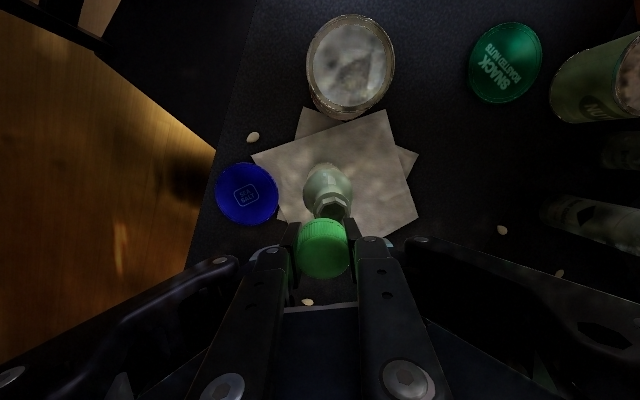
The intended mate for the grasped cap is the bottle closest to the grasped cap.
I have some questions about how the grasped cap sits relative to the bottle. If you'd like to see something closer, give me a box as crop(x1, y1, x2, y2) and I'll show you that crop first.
crop(250, 190, 360, 300)
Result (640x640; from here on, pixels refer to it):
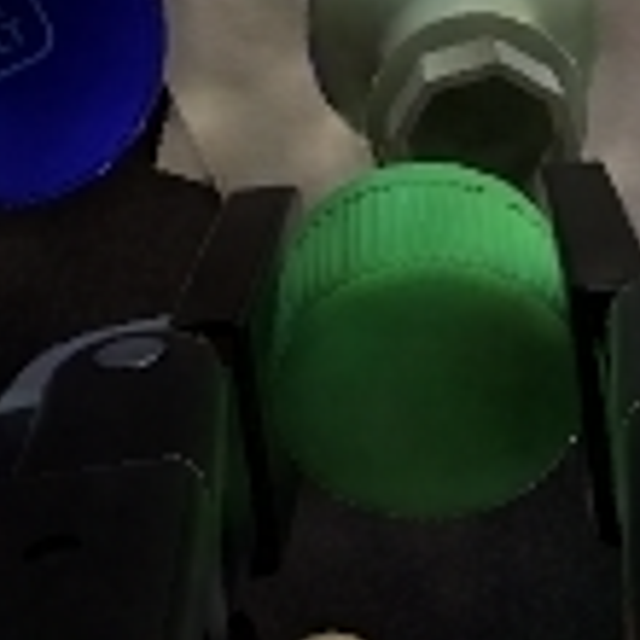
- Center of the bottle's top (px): [486, 155]
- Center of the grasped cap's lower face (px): [423, 290]
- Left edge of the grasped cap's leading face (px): [280, 305]
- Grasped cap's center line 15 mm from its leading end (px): [429, 394]
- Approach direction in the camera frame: [0.00, -0.23, 0.97]
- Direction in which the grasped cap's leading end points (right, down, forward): [-0.02, -0.38, 0.92]
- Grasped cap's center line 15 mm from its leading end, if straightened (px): [426, 368]
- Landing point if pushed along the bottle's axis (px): [421, 201]
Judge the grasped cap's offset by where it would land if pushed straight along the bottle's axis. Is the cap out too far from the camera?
Yes
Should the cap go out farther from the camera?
No
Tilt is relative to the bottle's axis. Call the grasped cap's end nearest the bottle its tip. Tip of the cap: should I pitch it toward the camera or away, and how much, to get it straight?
Away, 9°
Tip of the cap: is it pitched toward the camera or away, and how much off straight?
Toward, 9°
